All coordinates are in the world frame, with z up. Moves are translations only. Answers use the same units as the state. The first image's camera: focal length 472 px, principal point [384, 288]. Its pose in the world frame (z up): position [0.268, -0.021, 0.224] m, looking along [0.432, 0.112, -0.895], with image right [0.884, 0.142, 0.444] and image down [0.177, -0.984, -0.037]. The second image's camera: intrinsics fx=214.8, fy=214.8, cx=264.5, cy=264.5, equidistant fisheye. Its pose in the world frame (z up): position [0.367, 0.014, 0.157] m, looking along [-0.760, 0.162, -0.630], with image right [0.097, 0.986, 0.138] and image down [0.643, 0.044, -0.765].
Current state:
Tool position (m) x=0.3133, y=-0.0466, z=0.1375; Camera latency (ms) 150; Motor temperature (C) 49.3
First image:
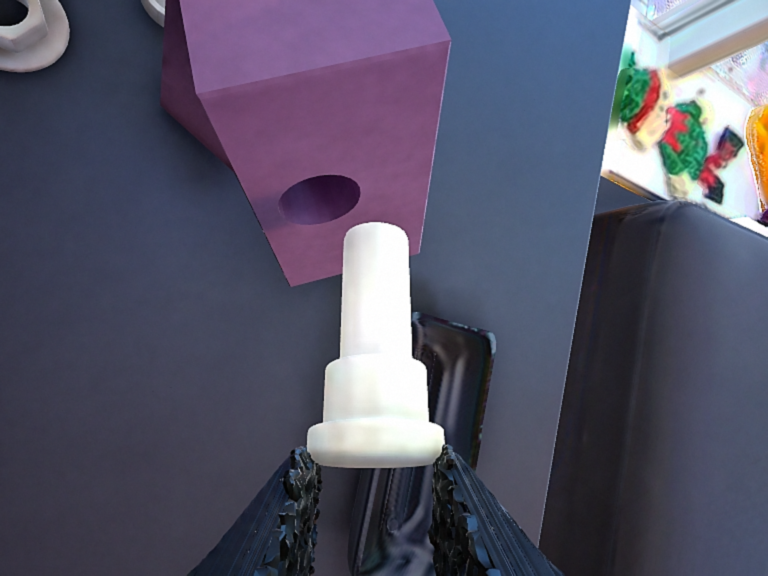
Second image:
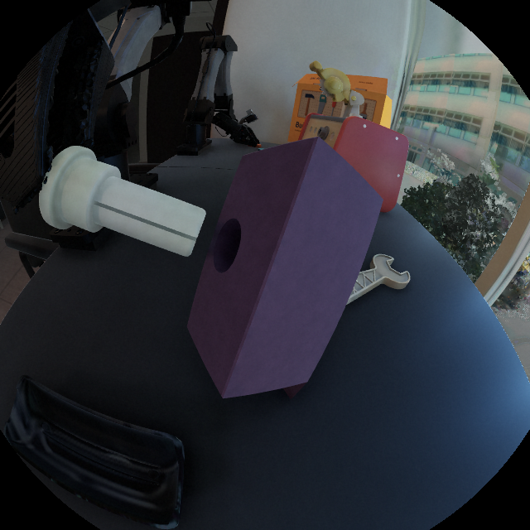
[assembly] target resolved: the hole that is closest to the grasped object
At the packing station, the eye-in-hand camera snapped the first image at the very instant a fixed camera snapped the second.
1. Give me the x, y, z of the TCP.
x=0.3133, y=-0.0466, z=0.1375
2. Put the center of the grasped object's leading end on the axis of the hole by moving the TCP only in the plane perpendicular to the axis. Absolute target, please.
x=0.3054, y=-0.0514, z=0.1321
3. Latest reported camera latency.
150 ms
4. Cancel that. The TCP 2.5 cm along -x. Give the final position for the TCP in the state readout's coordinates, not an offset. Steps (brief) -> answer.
Now at x=0.3133, y=-0.0466, z=0.1375
Move by x=-0.0250, y=0.0000, z=0.0000
x: 0.3133 - 0.0250 = 0.2883
y: -0.0466 + 0.0000 = -0.0466
z: 0.1375 + 0.0000 = 0.1375
Answer: x=0.2883, y=-0.0466, z=0.1375
